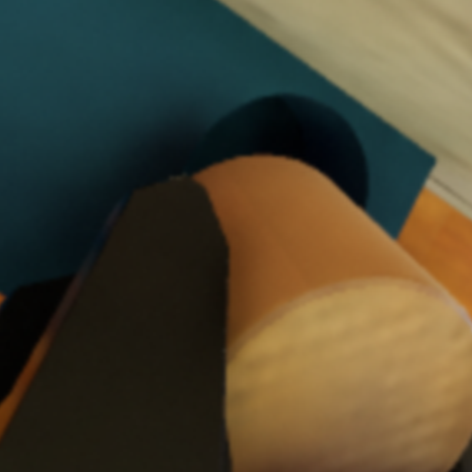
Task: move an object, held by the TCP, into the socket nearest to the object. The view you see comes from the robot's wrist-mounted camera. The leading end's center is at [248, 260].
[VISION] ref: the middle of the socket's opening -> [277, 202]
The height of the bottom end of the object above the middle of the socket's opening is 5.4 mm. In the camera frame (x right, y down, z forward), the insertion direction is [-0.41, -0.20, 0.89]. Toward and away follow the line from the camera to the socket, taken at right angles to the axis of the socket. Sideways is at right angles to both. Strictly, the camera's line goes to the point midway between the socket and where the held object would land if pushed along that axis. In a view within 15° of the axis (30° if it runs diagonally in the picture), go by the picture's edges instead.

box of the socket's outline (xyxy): [174, 94, 368, 304]
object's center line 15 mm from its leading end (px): [289, 329]
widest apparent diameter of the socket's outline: 219 px
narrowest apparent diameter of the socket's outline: 183 px
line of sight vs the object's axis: 34 degrees
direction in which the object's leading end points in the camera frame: [-0.27, -0.32, 0.91]
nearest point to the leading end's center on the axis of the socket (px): [297, 214]
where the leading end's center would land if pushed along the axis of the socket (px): [231, 245]
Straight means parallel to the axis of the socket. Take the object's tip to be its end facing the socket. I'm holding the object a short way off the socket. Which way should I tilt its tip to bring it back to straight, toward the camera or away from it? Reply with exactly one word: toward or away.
toward
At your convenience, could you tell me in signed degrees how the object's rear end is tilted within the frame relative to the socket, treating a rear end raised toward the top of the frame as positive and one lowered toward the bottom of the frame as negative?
-10°
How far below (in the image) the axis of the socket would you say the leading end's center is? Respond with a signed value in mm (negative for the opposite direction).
8.3
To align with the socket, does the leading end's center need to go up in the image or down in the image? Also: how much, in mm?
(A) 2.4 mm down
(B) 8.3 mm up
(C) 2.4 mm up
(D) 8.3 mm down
B
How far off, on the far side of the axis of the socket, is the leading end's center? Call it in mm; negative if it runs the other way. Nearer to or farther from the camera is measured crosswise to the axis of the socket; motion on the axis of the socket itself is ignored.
-2.1
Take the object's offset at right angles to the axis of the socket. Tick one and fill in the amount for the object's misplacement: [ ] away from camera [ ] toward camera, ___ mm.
Toward camera, 2.1 mm
